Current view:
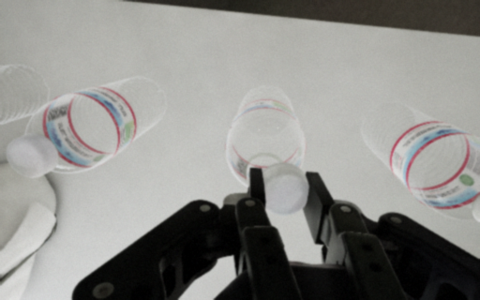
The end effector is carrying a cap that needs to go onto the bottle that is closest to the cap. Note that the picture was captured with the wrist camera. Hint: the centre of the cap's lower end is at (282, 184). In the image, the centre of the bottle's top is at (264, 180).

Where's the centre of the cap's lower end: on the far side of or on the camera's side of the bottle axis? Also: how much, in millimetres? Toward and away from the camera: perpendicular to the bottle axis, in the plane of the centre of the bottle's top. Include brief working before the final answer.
Leading end at (282, 184), bottle at (264, 180)
Gap along the axis ≈ 11.2 mm
Pushed straight on, it lands at (281, 176)
Its miss has a component of 3.1 px towards the camera
Scale that way ≈ 1.47 px/mm
Offset = 3.1 / 1.47 = 2.1 mm
Answer: camera's side, 2.1 mm
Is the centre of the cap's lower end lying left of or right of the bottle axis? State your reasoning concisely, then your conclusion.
Leading end at (282, 184), bottle at (264, 180)
Gap along the axis ≈ 11.2 mm
Pushed straight on, it lands at (281, 176)
Its miss has a component of 16.6 px right
Scale that way ≈ 1.64 px/mm
Offset = 16.6 / 1.64 = 10.1 mm
Answer: right
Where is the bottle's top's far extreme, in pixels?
(265, 196)
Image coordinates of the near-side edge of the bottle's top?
(263, 163)
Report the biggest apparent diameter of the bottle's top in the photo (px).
37 px
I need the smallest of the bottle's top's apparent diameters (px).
32 px
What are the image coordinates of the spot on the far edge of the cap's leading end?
(282, 206)
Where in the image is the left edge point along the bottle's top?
(246, 180)
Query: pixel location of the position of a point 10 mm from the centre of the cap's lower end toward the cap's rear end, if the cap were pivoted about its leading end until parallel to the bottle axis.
(283, 193)
